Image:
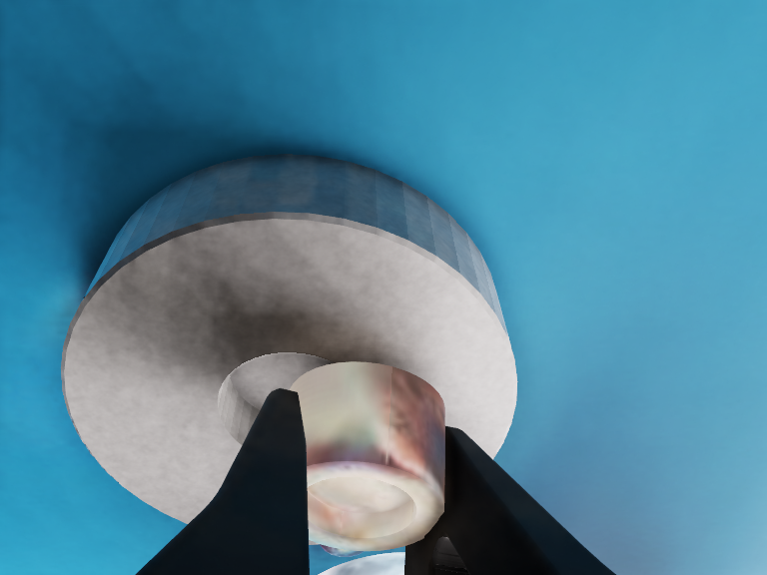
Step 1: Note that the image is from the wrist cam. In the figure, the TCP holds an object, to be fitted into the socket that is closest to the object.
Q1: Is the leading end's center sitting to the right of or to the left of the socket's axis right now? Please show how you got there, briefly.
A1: Leading end at (366, 408), socket at (293, 410)
Gap along the axis ≈ 5.6 mm
Pushed straight in, it lands at (365, 381)
Its miss has a component of 70.8 px right
Scale that way ≈ 6.84 px/mm
Offset = 70.8 / 6.84 = 10.4 mm
Answer: Right
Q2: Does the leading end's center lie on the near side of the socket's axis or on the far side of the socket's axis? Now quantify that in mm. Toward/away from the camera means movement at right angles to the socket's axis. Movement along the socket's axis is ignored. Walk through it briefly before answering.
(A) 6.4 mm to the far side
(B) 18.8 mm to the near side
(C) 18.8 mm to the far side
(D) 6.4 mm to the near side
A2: Leading end at (366, 408), socket at (293, 410)
Gap along the axis ≈ 5.6 mm
Pushed straight in, it lands at (365, 381)
Its miss has a component of 32.1 px to the near side
Scale that way ≈ 4.98 px/mm
Offset = 32.1 / 4.98 = 6.4 mm
Answer: D
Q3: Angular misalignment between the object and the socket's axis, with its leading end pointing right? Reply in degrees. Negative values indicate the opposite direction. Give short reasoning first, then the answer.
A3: Leading end at (366, 408)
10 mm back along its center line: (360, 474)
If it were straight, that would be at (366, 464)
The difference has a component of 5.4 px left
At about 7.81 px/mm, that's 5.4 / 7.81 = 0.7 mm
Its rear end leans asin(0.7 / 10) = 4° that way, so its leading end points right
Answer: 4
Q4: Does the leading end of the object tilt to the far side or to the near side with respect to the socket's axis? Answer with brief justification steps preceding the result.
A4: Leading end at (366, 408)
10 mm back along its center line: (360, 474)
If it were straight, that would be at (366, 464)
The difference has a component of 11.5 px to the far side
At about 5.27 px/mm, that's 11.5 / 5.27 = 2.2 mm
Its rear end leans asin(2.2 / 10) = 13° that way, so its leading end points to the near side
Answer: Near side
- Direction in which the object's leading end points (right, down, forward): [0.06, -0.74, 0.67]
